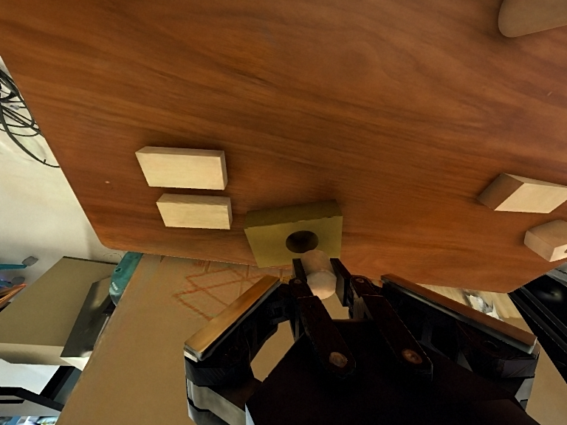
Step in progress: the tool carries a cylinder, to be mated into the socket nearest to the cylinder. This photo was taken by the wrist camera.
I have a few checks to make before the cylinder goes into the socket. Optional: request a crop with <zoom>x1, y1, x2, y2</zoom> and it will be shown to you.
<zoom>240, 210, 340, 310</zoom>
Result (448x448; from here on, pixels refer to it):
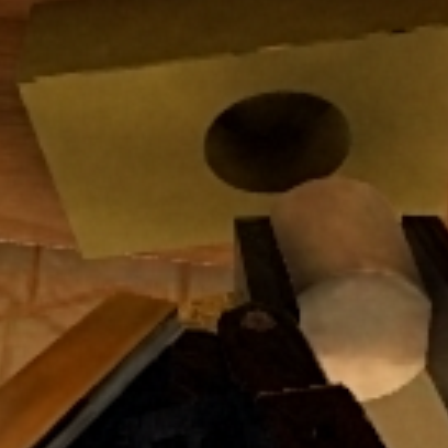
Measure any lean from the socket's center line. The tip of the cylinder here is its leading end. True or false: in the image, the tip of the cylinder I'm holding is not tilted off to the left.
False
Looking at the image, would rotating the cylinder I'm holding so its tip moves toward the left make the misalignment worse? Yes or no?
Yes
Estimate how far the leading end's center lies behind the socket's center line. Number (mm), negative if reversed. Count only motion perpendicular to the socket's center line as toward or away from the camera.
11.1
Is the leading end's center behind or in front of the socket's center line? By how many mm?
11.1 mm behind
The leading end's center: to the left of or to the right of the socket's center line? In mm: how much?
7.5 mm right
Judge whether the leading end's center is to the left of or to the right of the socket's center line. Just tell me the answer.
right
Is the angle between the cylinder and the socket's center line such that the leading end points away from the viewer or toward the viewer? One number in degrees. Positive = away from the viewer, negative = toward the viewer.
17
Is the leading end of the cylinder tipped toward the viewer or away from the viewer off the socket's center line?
away
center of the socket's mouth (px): [277, 145]
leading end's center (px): [329, 236]
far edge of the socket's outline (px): [286, 193]
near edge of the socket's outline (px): [267, 91]
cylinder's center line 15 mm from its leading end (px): [343, 284]
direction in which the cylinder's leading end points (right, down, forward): [-0.03, -0.36, 0.93]
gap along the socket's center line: 16.6 mm
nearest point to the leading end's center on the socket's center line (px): [286, 207]
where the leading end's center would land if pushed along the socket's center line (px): [317, 174]
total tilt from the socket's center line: 17 degrees
